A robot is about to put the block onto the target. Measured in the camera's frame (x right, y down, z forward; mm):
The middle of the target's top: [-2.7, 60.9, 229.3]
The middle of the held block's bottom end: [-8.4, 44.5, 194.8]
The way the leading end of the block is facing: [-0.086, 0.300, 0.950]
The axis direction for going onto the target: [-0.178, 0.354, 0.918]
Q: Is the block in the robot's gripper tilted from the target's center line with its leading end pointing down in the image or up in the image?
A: Up
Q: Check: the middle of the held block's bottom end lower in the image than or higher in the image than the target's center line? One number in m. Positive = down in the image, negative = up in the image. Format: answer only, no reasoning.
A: -0.0029
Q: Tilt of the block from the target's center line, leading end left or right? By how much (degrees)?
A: Right, 5 degrees
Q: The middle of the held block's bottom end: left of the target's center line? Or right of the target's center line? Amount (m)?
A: Left, 0.0124 m
